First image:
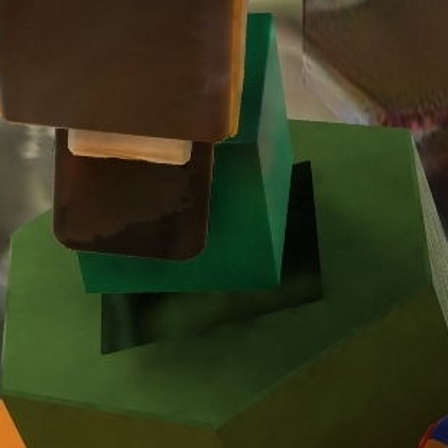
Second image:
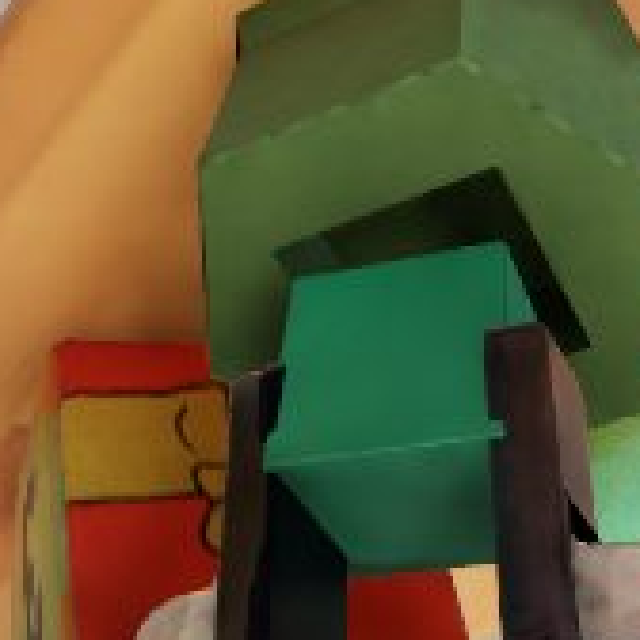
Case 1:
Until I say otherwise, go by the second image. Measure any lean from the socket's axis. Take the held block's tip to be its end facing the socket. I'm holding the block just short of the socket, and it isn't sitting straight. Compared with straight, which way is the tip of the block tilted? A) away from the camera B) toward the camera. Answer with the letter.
B
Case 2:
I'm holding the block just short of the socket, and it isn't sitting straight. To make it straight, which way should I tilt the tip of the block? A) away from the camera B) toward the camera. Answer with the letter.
A
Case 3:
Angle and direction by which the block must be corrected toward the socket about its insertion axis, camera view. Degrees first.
8° counterclockwise
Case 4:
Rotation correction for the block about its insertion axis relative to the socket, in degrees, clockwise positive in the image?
-8
